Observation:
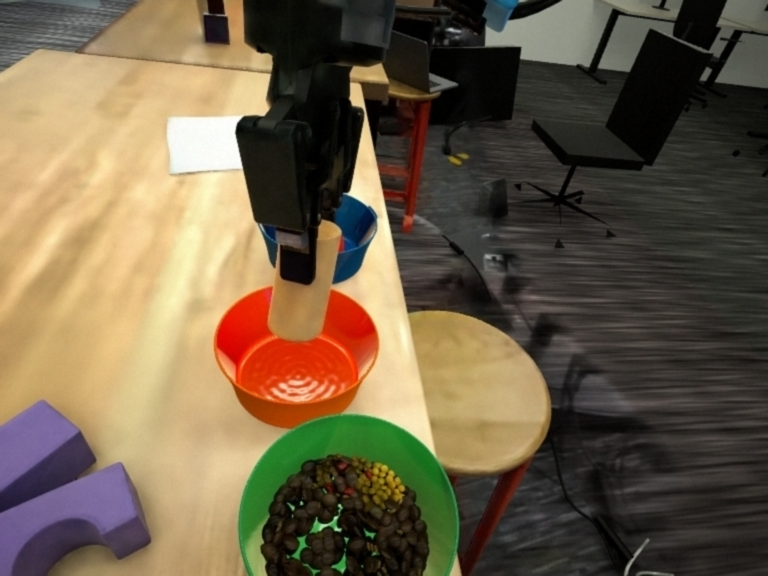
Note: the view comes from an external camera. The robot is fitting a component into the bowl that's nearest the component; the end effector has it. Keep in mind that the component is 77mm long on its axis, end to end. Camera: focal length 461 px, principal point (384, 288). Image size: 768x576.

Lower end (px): (295, 326)
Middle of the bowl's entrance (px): (299, 335)
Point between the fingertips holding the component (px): (306, 270)
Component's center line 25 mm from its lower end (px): (299, 296)
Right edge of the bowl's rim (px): (376, 336)
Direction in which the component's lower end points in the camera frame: [-0.22, 0.86, 0.47]
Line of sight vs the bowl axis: 43 deg
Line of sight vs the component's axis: 55 deg
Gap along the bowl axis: 19 mm
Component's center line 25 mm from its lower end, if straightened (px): (295, 300)
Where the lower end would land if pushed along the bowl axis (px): (294, 343)

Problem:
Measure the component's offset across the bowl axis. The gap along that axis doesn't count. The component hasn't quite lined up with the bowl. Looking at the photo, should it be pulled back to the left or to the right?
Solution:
It should be pulled back to the right.

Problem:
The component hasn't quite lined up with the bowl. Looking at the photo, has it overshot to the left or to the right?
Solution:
It has overshot to the left.

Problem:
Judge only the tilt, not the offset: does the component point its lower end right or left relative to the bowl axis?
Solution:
Left

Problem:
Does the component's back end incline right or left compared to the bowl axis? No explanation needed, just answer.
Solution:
Right

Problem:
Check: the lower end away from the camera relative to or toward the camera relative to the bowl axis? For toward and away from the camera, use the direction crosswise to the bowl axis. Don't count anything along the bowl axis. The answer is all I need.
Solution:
Toward

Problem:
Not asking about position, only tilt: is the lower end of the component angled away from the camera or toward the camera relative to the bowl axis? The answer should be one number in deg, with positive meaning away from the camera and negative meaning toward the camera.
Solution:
-11

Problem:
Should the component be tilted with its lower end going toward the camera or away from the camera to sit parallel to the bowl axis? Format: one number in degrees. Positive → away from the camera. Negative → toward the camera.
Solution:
11
